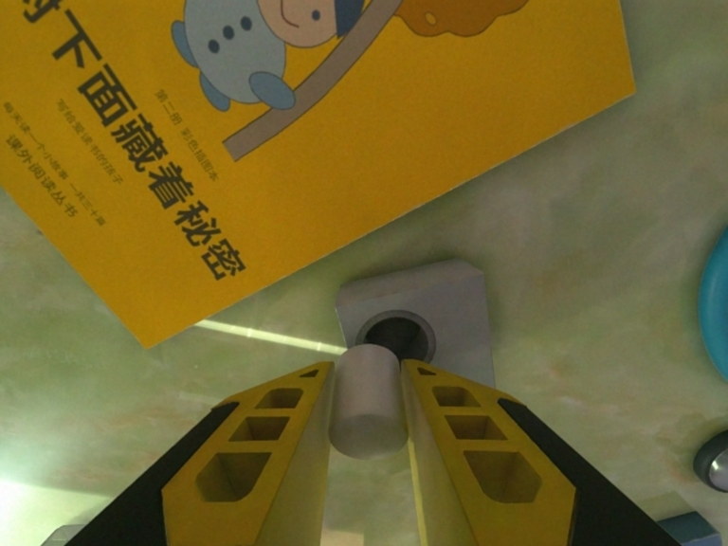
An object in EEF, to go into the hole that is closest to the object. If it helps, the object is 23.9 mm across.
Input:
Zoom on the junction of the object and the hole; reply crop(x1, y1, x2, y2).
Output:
crop(290, 290, 490, 490)
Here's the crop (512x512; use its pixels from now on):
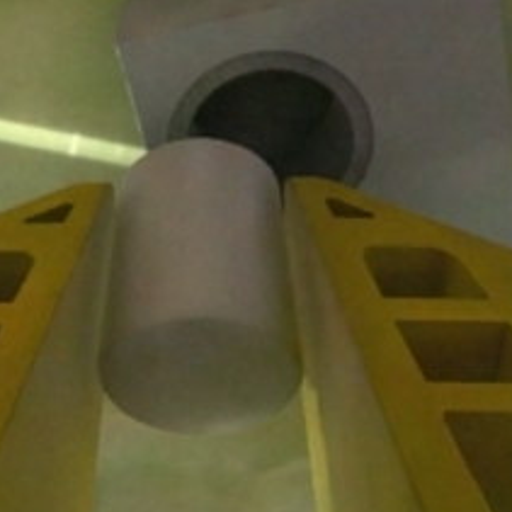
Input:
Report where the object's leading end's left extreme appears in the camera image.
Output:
[120, 204]
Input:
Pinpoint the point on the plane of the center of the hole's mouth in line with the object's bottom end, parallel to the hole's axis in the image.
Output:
[199, 185]
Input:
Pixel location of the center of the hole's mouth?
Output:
[270, 145]
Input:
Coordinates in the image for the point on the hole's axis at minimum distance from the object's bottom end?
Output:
[272, 157]
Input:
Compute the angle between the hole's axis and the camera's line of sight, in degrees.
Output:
34
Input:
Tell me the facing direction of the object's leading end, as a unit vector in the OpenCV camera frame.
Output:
[0.01, -0.47, 0.88]
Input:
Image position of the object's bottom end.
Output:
[199, 198]
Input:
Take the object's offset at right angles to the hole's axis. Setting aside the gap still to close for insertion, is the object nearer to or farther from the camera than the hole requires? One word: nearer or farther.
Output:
farther
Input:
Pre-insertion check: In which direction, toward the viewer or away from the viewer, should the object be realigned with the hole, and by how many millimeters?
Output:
Toward the viewer, 5.8 mm
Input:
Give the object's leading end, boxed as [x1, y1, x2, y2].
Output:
[119, 139, 279, 251]
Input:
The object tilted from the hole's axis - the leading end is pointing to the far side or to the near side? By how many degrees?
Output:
11 degrees to the near side
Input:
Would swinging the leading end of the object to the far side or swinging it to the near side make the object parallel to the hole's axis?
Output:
far side
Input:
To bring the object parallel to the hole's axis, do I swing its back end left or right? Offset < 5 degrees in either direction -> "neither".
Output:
neither
